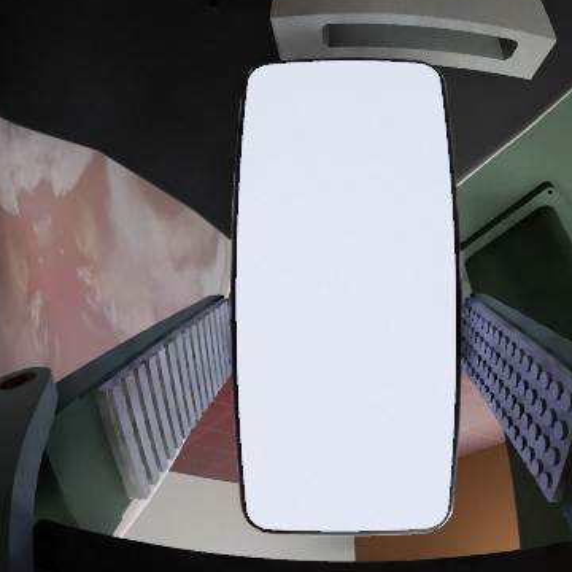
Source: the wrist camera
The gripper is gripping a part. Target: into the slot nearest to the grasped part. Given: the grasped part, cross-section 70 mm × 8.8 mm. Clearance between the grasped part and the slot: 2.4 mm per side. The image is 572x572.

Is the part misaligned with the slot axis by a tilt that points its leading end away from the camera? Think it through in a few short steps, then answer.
Leading end at (343, 62)
50 mm back along its center line: (345, 183)
If it were straight, that would be at (345, 181)
The difference has a component of 2.9 px away from the camera
At about 1.34 px/mm, that's 2.9 / 1.34 = 2.2 mm
Its rear end leans asin(2.2 / 50) = 3° that way, so its leading end points towards the camera
Final answer: No

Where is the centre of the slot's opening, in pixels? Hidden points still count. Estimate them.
(422, 38)

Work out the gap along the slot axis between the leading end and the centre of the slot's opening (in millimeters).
14.8

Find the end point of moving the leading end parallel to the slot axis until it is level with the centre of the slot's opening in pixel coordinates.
(343, 35)
